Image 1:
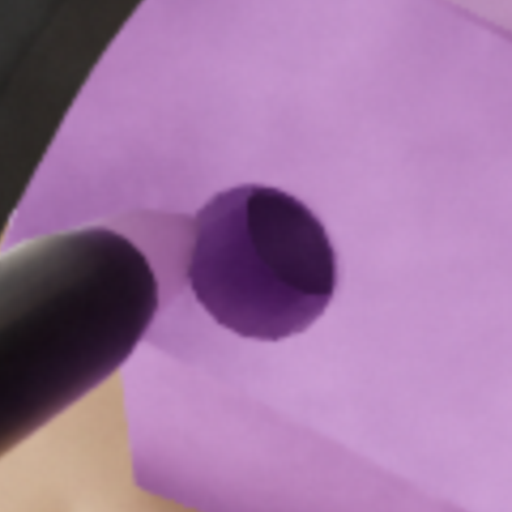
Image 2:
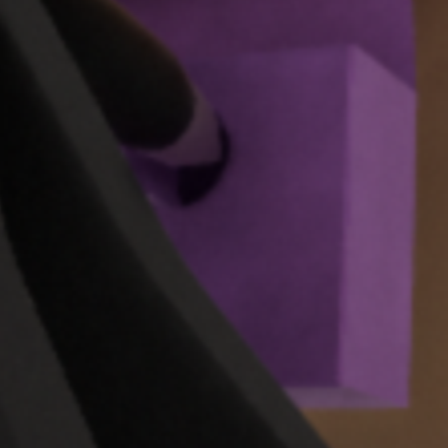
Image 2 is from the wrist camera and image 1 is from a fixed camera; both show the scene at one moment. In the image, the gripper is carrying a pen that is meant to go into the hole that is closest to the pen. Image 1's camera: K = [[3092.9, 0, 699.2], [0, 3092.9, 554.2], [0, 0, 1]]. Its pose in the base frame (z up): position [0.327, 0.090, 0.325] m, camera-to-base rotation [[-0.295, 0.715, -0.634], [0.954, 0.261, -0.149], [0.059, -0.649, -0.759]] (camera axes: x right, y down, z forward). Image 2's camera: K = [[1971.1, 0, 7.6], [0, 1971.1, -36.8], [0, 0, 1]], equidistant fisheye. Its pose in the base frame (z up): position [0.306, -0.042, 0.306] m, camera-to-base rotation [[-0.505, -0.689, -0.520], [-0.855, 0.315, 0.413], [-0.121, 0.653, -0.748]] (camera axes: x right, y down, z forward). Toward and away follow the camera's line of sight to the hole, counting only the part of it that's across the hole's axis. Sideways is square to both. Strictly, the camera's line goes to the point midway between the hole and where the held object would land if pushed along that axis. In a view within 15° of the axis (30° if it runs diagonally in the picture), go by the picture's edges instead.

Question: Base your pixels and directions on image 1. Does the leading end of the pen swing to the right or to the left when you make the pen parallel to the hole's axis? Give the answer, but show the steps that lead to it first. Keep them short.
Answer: Leading end at [201, 217]
20 mm back along its center line: [63, 312]
If it were straight, that would be at [76, 295]
The difference has a component of 14.9 px to the left
At about 15.21 px/mm, that's 14.9 / 15.21 = 1.0 mm
Its rear end leans asin(1.0 / 20) = 3° that way, so its leading end points to the right
=> left
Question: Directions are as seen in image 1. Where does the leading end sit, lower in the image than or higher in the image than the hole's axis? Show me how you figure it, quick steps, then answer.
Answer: Leading end at [201, 217], hole at [259, 263]
Gap along the axis ≈ 0.2 mm
Pushed straight in, it lands at [202, 216]
Its miss has a component of 43.1 px toward the top of the picture
Scale that way ≈ 14.55 px/mm
Offset = 43.1 / 14.55 = 3.0 mm
=> higher
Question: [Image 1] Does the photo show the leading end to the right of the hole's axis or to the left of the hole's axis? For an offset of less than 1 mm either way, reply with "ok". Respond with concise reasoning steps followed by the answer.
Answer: Leading end at [201, 217], hole at [259, 263]
Gap along the axis ≈ 0.2 mm
Pushed straight in, it lands at [202, 216]
Its miss has a component of 54.7 px to the left
Scale that way ≈ 14.04 px/mm
Offset = 54.7 / 14.04 = 3.9 mm
=> left
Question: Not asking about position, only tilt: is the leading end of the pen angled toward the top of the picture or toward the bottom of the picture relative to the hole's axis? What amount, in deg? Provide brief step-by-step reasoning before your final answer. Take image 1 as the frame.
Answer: Leading end at [201, 217]
20 mm back along its center line: [63, 312]
If it were straight, that would be at [76, 295]
The difference has a component of 18.5 px toward the bottom of the picture
At about 15.86 px/mm, that's 18.5 / 15.86 = 1.2 mm
Its rear end leans asin(1.2 / 20) = 3° that way, so its leading end points toward the top of the picture
=> up, 3°
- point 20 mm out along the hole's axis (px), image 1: [140, 345]
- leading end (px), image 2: [221, 160]
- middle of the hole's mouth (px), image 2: [176, 152]
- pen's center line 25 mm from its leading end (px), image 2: [102, 69]
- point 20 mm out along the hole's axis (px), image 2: [75, 98]
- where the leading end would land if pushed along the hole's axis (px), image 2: [222, 160]
